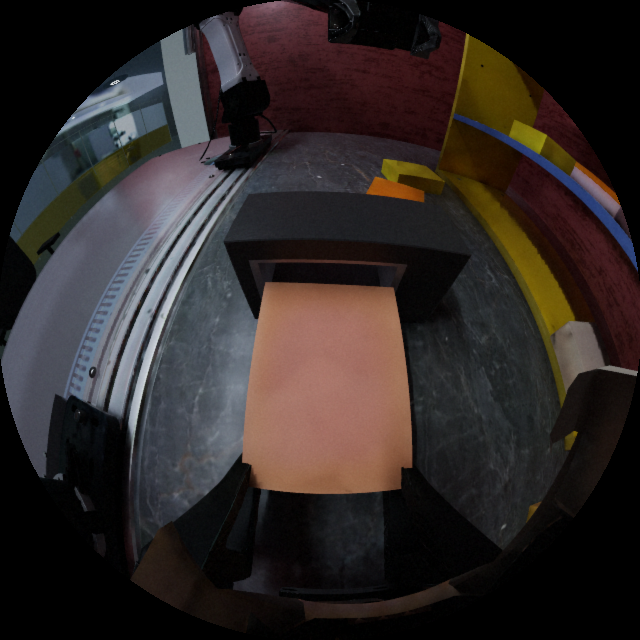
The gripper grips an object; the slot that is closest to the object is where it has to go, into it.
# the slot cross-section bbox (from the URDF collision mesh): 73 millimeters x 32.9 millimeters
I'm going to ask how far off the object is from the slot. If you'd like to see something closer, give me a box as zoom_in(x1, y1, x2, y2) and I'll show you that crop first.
zoom_in(160, 150, 530, 520)
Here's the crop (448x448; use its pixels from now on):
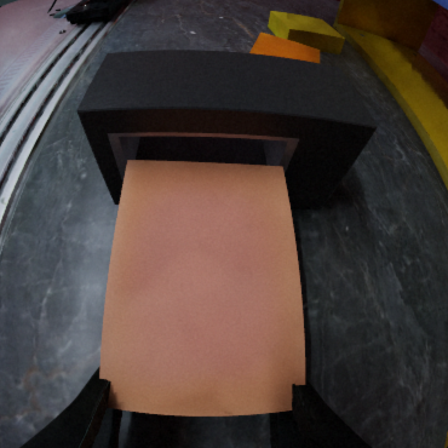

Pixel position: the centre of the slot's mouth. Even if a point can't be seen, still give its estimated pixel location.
[202, 161]

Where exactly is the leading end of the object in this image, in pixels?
[204, 180]

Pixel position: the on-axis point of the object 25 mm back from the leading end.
[203, 227]

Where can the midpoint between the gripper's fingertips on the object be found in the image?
[200, 362]

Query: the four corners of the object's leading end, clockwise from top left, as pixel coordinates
[127, 159], [282, 165], [266, 198], [137, 194]

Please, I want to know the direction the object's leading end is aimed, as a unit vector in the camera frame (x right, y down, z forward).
[0.03, -0.88, 0.48]

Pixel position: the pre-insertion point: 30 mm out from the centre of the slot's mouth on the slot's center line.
[202, 219]

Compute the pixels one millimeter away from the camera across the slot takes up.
1.4

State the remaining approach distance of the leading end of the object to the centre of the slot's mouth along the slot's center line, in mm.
3.4 mm

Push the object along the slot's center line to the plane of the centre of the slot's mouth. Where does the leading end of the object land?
[204, 175]

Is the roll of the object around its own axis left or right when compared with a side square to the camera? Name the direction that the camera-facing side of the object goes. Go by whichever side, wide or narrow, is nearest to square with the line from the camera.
right

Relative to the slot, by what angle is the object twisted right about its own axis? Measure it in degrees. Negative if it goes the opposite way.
0.4

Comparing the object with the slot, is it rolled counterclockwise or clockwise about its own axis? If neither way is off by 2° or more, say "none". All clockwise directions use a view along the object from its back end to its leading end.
none

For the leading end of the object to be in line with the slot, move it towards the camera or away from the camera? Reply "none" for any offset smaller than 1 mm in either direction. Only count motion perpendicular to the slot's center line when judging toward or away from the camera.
towards

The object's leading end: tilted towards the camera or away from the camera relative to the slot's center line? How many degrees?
2.3° towards

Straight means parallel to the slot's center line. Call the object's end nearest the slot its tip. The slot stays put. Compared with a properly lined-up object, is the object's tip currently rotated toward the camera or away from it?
The tip is rotated 2.3° toward the camera.

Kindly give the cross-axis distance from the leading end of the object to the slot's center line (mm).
10.0
